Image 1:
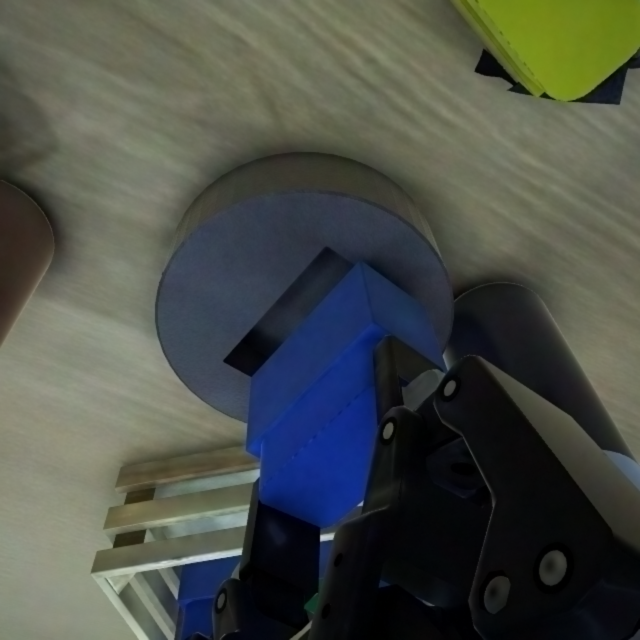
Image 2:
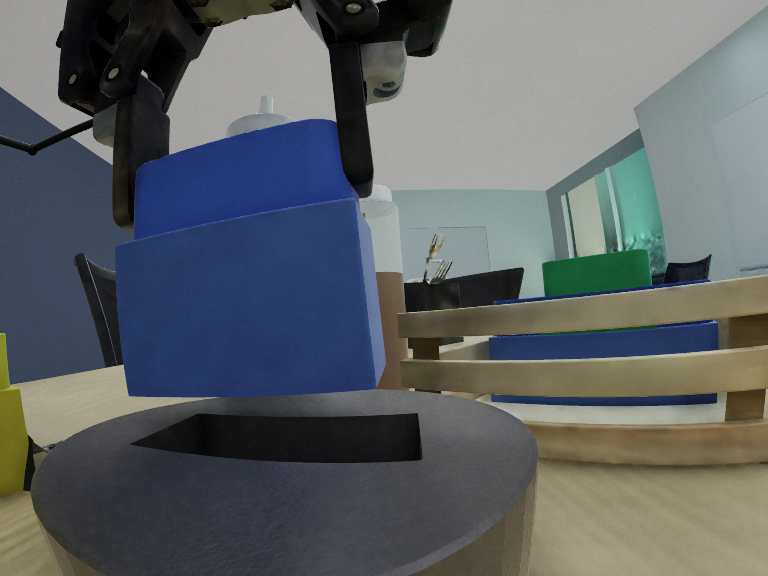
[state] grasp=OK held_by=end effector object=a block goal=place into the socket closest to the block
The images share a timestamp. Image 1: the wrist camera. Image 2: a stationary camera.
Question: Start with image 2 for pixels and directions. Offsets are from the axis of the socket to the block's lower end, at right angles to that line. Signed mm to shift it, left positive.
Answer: -4 mm

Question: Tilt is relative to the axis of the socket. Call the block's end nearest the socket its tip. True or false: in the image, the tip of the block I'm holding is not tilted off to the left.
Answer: True

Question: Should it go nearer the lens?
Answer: Yes

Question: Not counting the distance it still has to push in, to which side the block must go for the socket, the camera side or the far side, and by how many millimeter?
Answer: To the camera side, 10 mm.
